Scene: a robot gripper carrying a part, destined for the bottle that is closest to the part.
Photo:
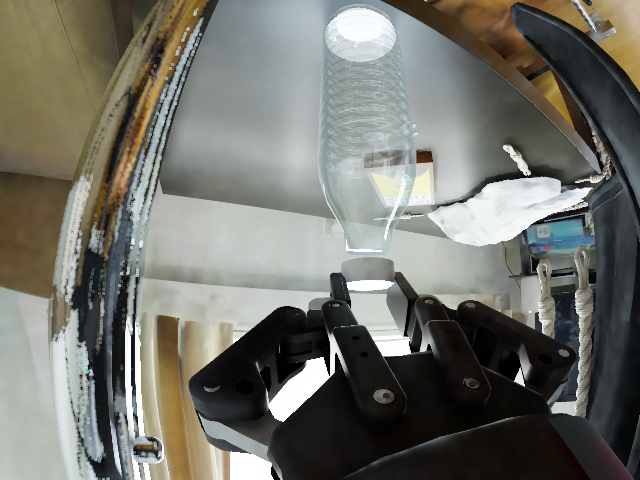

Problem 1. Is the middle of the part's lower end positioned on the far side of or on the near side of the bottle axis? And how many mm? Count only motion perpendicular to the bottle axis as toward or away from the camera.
Hard to tell from this view: probably between 3.0 mm to the near side and 10.0 mm to the far side. A closer look or another angle would help.
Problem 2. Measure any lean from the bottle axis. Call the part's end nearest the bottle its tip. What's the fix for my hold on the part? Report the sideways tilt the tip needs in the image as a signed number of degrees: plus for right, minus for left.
2°
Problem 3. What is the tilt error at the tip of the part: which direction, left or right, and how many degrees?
Left, 2°
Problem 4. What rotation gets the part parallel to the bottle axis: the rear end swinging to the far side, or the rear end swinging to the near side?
Far side
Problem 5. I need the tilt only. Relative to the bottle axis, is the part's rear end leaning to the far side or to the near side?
Near side
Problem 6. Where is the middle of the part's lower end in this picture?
(367, 264)
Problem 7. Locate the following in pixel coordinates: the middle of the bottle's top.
(368, 251)
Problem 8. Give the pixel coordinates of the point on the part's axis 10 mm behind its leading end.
(368, 282)
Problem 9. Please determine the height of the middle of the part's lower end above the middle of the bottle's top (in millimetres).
7.1 mm
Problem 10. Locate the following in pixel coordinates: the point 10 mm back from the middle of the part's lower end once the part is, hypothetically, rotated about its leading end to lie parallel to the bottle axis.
(367, 282)
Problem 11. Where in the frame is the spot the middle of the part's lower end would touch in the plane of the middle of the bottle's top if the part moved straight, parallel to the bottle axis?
(367, 251)
